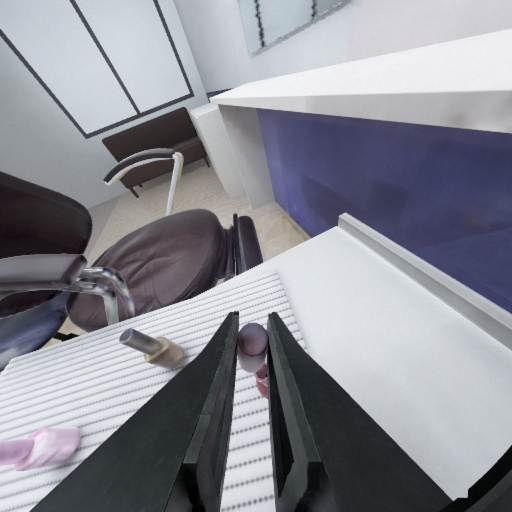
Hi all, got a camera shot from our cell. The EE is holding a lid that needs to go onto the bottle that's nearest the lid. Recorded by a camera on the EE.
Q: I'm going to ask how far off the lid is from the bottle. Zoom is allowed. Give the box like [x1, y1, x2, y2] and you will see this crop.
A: [190, 310, 290, 410]
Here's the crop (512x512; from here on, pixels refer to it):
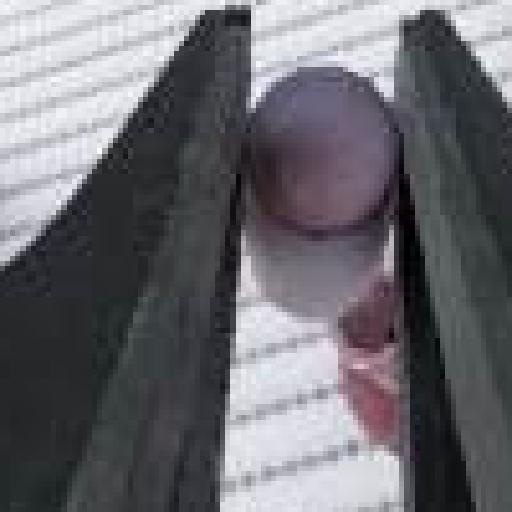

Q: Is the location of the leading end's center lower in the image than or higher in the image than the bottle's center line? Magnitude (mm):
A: higher, 2.6 mm

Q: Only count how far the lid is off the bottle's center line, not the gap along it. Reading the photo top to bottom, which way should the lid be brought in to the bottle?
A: Toward the bottom

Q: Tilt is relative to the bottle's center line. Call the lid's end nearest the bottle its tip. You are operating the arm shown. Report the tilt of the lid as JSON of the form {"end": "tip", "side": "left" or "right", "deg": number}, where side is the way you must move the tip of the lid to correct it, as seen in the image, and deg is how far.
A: {"end": "tip", "side": "right", "deg": 17}

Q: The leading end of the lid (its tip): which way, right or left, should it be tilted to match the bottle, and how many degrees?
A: Right, 17°

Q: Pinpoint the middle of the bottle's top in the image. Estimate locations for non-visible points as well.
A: [369, 313]

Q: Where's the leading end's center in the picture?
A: [315, 239]

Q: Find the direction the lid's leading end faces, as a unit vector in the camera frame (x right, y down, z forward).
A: [-0.04, 0.67, 0.74]

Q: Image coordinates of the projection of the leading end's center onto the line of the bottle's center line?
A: [312, 265]

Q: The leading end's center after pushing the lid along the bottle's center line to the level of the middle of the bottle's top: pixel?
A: [371, 290]
